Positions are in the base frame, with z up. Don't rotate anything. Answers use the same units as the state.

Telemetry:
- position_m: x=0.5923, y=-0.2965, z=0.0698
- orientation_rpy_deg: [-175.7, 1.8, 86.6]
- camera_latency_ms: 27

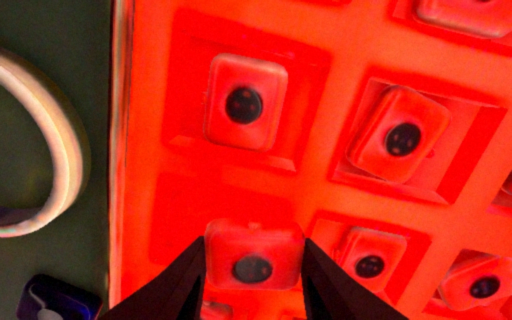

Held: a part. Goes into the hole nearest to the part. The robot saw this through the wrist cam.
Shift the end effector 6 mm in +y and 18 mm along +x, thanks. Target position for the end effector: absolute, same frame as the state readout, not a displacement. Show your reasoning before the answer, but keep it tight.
Now at x=0.5923, y=-0.2965, z=0.0698
Move by x=0.0180, y=0.0060, z=0.0000
x: 0.5923 + 0.0180 = 0.6103
y: -0.2965 + 0.0060 = -0.2905
z: 0.0698 + 0.0000 = 0.0698
Answer: x=0.6103, y=-0.2905, z=0.0698

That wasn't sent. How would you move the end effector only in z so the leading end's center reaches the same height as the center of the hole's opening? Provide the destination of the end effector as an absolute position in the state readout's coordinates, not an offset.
x=0.5923, y=-0.2965, z=0.0516
